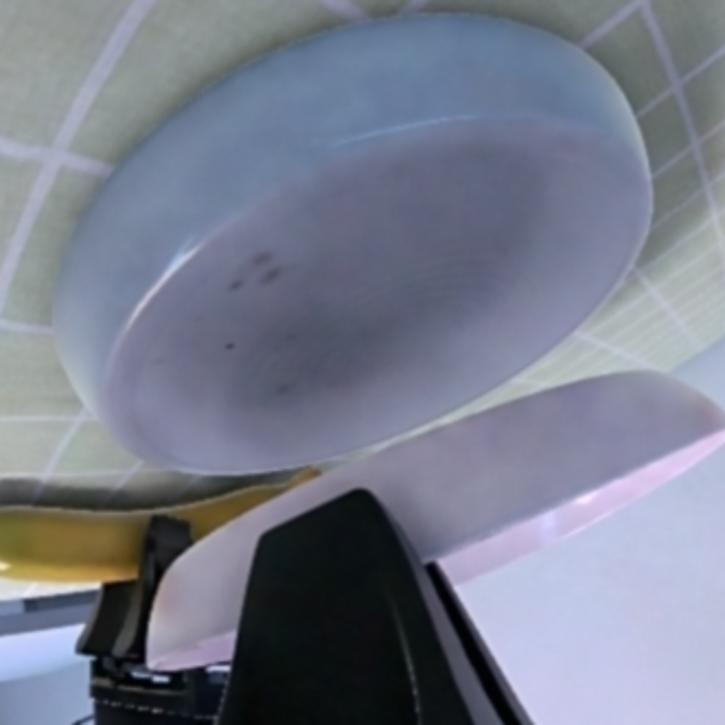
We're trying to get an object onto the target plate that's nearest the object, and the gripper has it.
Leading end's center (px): (429, 513)
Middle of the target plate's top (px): (403, 357)
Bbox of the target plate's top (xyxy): [105, 127, 653, 476]
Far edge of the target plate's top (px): (426, 427)
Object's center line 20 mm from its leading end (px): (453, 571)
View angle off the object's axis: 80°
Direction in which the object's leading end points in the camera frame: [-0.34, -0.84, 0.42]
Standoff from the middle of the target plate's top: 40.3 mm
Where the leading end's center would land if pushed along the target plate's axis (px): (381, 401)
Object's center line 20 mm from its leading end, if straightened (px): (454, 571)

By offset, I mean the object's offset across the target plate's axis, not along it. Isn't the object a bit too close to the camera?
No

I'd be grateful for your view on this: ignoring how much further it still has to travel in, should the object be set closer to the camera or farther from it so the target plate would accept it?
closer

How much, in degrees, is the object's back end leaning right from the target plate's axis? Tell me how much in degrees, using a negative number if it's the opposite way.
-1

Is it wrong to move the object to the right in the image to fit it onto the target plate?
No

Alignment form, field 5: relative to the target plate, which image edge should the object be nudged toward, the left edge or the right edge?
Right edge

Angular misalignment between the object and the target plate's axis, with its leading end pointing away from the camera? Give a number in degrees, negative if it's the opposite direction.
4

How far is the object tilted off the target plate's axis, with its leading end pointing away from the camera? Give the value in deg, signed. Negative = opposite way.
4
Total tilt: 4°
